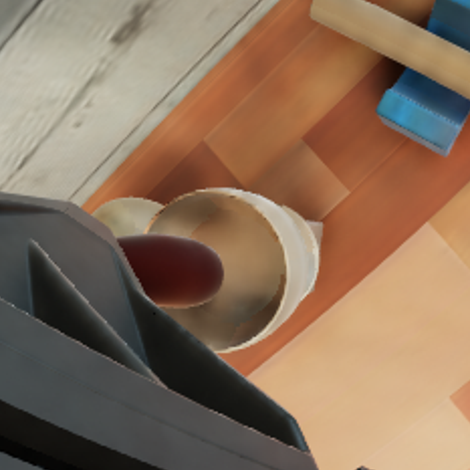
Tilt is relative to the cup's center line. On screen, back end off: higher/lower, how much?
Higher, 9.5°
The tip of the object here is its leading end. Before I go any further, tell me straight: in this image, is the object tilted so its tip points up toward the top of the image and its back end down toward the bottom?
No
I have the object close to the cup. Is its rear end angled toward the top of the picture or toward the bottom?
Top
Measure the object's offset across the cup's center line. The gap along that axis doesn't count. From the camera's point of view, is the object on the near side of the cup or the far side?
The far side.
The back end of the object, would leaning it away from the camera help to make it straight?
No
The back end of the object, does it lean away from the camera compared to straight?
Yes
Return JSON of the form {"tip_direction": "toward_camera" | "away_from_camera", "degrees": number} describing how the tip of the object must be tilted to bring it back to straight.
{"tip_direction": "away_from_camera", "degrees": 5.3}
